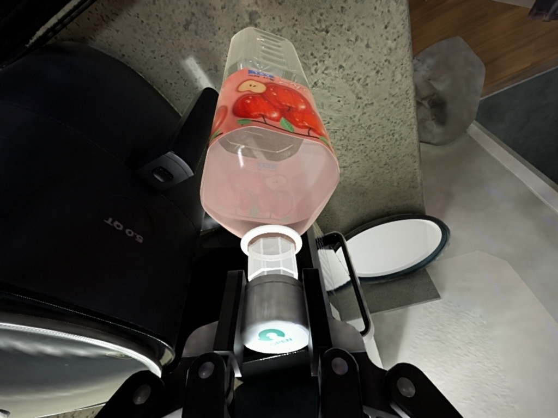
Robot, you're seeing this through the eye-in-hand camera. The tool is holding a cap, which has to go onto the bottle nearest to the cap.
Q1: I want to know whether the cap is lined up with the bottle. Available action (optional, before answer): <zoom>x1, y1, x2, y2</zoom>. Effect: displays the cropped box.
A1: <zoom>220, 240, 340, 360</zoom>
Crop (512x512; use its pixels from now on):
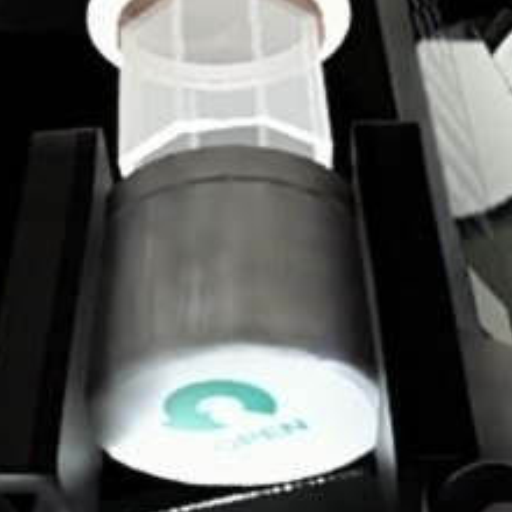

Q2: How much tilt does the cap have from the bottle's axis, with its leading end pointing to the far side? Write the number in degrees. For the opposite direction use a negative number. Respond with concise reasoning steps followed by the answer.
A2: If it were straight, the cap would be seen about 66° from end-on
It's seen about 56° from end-on
Its rear end leans 66 - 56 = 10° to the near side, so its leading end points to the far side
So: 10

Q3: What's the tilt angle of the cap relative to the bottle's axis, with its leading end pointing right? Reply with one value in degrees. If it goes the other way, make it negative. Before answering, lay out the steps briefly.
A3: Leading end at (234, 232)
20 mm back along its center line: (234, 412)
If it were straight, that would be at (247, 424)
The difference has a component of 12.2 px left
At about 10.14 px/mm, that's 12.2 / 10.14 = 1.2 mm
Its rear end leans asin(1.2 / 20) = 3° that way, so its leading end points right
So: 3

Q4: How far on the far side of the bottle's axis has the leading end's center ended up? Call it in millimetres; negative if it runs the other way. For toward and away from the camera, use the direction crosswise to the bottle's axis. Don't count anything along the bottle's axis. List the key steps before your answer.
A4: Leading end at (234, 232), bottle at (228, 173)
Gap along the axis ≈ 5.2 mm
Pushed straight on, it lands at (231, 188)
Its miss has a component of 15.7 px to the far side
Scale that way ≈ 4.08 px/mm
Offset = 15.7 / 4.08 = 3.8 mm
So: 3.8

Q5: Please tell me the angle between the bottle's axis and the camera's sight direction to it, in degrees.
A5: 63°

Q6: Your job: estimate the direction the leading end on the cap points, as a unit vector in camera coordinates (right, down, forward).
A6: [-0.01, -0.61, 0.79]

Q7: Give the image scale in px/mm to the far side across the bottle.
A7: 4.2

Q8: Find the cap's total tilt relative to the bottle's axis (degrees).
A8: 10°
